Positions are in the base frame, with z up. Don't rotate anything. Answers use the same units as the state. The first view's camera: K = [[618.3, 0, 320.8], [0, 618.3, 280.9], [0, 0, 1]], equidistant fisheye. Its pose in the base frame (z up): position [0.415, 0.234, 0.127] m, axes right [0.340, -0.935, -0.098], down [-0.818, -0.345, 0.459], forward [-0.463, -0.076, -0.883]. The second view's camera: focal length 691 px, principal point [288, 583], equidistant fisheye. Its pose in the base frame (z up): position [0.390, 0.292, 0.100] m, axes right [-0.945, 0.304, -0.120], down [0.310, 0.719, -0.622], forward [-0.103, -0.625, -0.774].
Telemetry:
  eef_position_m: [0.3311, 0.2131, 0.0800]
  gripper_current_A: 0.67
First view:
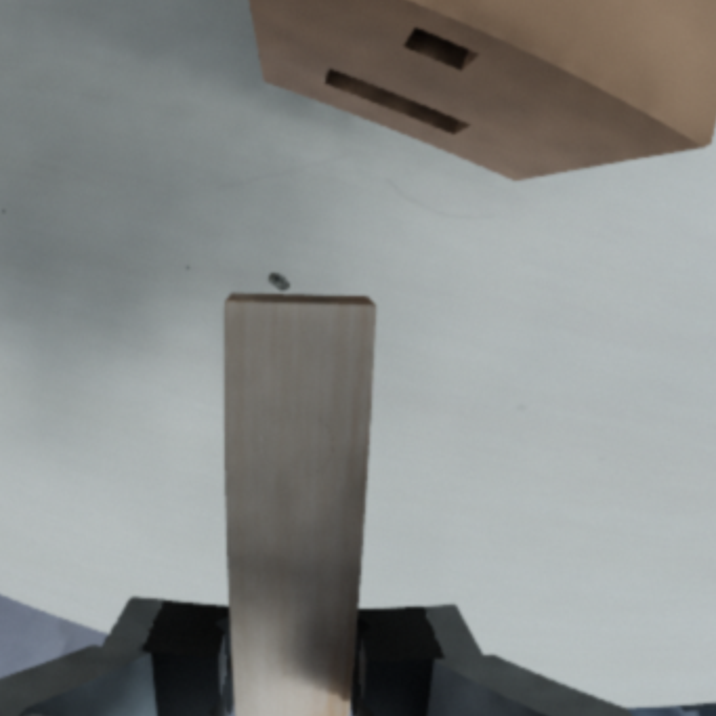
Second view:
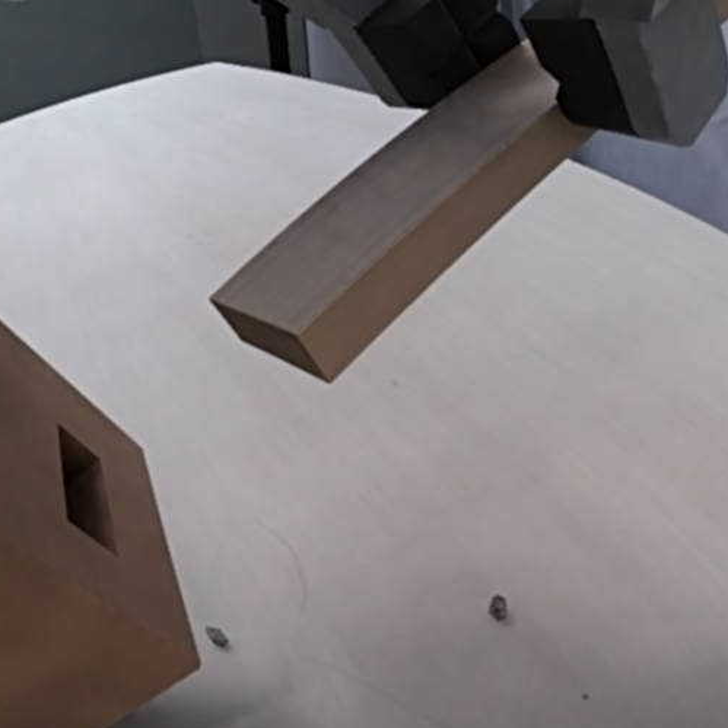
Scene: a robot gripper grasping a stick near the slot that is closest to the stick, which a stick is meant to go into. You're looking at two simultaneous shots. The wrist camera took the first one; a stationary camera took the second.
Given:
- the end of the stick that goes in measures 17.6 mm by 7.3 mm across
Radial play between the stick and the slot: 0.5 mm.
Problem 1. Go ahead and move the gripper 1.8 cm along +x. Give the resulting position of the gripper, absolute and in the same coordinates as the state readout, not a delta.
[0.3491, 0.2131, 0.0800]
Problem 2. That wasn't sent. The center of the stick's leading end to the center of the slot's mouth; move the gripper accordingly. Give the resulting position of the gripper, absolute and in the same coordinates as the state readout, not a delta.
[0.3545, 0.2105, 0.0663]
